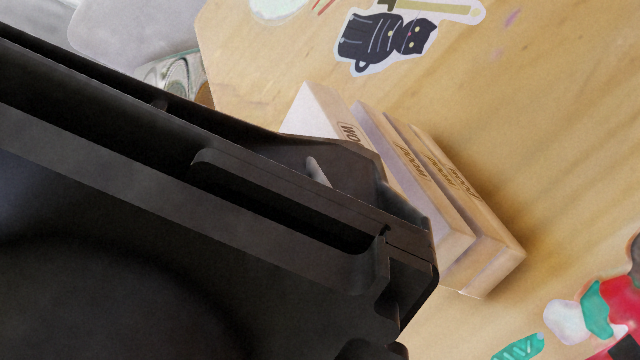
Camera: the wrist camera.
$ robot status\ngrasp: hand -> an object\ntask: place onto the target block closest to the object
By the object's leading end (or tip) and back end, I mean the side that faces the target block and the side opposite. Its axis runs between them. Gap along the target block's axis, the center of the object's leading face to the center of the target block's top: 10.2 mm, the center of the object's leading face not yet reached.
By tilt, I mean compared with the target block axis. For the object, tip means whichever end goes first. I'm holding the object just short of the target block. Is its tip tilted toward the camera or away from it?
Toward the camera.
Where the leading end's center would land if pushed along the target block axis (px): [376, 181]
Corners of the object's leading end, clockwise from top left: [336, 88], [423, 219], [382, 276], [308, 138]
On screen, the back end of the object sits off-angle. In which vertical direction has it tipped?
Down
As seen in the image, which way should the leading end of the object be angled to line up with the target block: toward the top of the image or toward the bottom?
bottom
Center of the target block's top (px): [376, 179]
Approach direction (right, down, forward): [0.72, 0.29, 0.63]
